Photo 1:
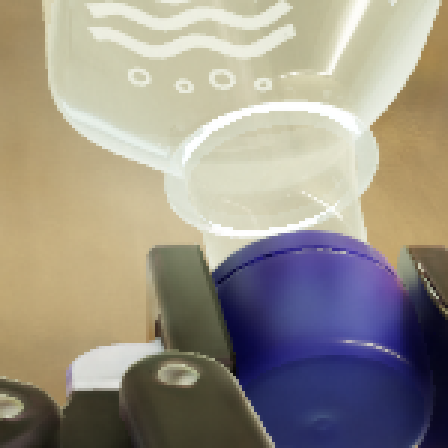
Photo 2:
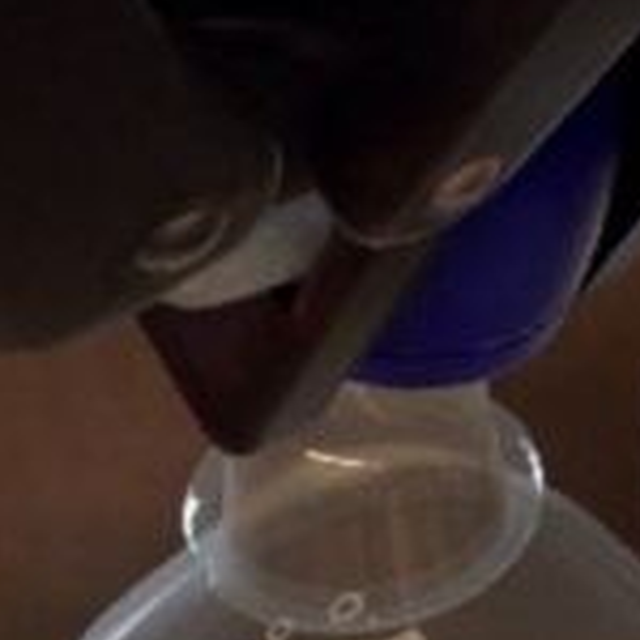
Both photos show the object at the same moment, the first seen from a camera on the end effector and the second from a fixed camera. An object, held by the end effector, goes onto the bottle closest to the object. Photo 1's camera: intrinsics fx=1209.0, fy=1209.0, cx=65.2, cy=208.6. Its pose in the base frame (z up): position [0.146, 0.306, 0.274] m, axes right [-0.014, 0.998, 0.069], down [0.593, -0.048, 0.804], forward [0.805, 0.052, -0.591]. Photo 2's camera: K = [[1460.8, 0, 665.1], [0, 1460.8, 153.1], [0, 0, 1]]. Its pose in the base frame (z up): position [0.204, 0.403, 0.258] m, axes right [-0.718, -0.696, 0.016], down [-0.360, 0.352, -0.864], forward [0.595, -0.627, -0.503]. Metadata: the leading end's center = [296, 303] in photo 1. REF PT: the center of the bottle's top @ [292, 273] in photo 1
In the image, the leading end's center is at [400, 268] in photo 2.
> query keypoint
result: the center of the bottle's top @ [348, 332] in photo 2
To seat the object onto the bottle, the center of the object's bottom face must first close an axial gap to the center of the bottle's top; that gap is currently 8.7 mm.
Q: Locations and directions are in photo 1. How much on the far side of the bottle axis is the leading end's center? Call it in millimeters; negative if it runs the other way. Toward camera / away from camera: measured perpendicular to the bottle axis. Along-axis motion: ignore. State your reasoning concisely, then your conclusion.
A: Photo 1: leading end at [296, 303], bottle at [292, 273]
Photo 2: leading end at [400, 268], bottle at [348, 332]
Let g be the gap along the axis, d the offset away from photo 1's camera, and s the offset to the right in photo 1
s ≈ -0.3 mm
In photo 1 it looks 4.2 mm out along the axis: 0.85 g + 0.53 d = 4.2
In photo 2 it looks 4.8 mm across the axis (right is positive): -0.73 d - 0.68 s = 4.8
Solving: g = 8.9 mm, d = -6.3 mm
So: -6.3
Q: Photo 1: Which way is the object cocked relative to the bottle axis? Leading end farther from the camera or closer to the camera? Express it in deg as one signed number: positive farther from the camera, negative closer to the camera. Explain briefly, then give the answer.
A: If it were straight, the object would be seen about 60° from end-on
It's seen about 45° from end-on
Its rear end leans 60 - 45 = 15° closer to the camera, so its leading end points farther from the camera
So: 15
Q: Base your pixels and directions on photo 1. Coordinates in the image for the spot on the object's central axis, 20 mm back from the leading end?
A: [319, 414]
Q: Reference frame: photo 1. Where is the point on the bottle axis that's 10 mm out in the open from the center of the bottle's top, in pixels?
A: [305, 332]
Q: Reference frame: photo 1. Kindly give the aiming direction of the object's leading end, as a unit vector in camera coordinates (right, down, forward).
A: [0.00, -0.64, 0.77]
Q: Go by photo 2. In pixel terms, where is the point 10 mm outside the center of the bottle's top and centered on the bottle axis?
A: [337, 237]
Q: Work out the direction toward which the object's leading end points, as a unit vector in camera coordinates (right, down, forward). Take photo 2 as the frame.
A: [-0.23, 0.78, 0.58]
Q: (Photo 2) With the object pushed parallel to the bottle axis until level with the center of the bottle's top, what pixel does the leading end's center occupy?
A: [407, 352]
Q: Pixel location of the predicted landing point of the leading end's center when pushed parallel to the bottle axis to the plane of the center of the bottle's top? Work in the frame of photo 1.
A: [285, 251]
